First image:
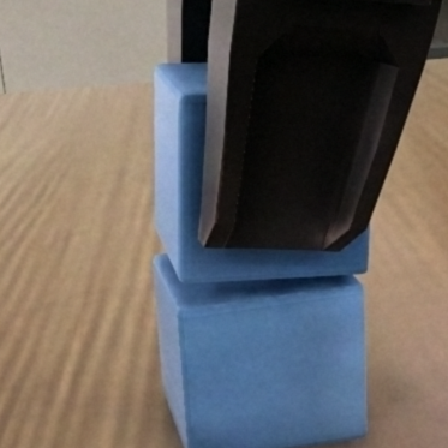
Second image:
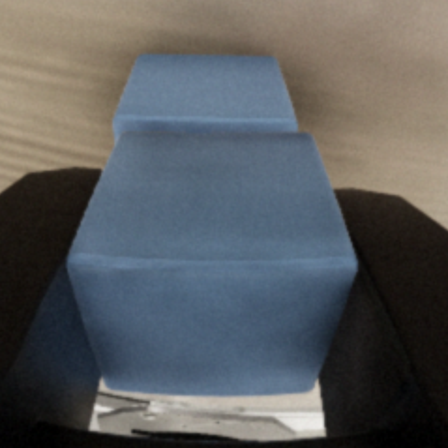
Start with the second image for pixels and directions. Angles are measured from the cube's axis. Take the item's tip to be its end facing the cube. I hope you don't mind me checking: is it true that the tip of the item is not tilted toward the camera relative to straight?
Yes
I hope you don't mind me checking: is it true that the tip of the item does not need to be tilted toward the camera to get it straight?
No
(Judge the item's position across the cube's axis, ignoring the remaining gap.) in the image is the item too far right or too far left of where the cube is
too far right
